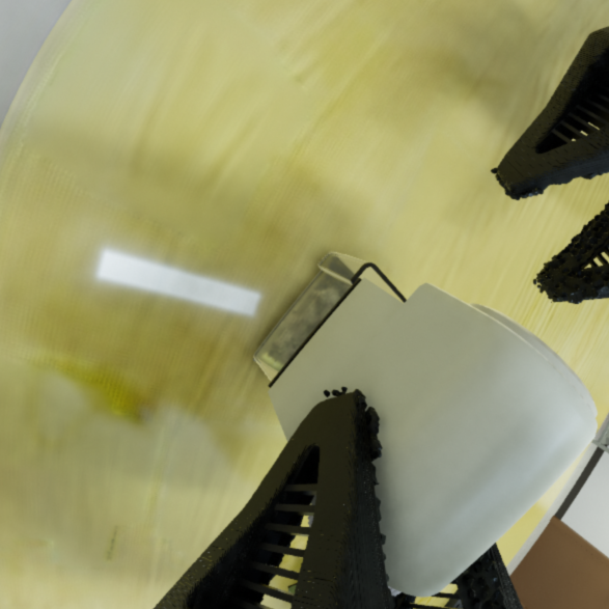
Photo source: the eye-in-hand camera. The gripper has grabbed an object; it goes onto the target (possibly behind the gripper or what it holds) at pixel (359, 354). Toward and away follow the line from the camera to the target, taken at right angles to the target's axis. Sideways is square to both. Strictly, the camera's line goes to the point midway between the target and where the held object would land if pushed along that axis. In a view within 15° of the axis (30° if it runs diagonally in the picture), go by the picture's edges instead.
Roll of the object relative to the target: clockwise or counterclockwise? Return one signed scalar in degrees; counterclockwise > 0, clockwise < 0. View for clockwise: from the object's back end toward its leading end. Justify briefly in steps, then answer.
Across its leading end, its midline runs from (317, 418) to (405, 317)
Matched to the target, that would run from (316, 417) to (406, 318)
So it's rolled about 1° counterclockwise
Answer: 1

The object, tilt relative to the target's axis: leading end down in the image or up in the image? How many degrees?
Up, 5°

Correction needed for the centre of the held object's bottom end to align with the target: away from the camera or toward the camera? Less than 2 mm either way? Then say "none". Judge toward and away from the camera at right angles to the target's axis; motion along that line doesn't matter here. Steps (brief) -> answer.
Leading end at (360, 368), target at (359, 354)
Gap along the axis ≈ 8.8 mm
Pushed straight on, it lands at (348, 358)
Its miss has a component of 6.0 px toward the camera
Scale that way ≈ 2.03 px/mm
Offset = 6.0 / 2.03 = 3.0 mm
Answer: Away

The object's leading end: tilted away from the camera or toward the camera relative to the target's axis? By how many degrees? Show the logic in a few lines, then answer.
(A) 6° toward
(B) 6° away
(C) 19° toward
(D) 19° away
If it were straight, the object would be seen about 42° from end-on
It's seen about 36° from end-on
Its back end leans 42 - 36 = 6° toward the camera, so its leading end points away from the camera
Answer: B

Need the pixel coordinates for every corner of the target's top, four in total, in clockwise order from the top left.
(370, 258), (434, 329), (350, 433), (267, 385)

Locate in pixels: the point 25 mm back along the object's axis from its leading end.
(391, 405)

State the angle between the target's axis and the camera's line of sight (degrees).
40°
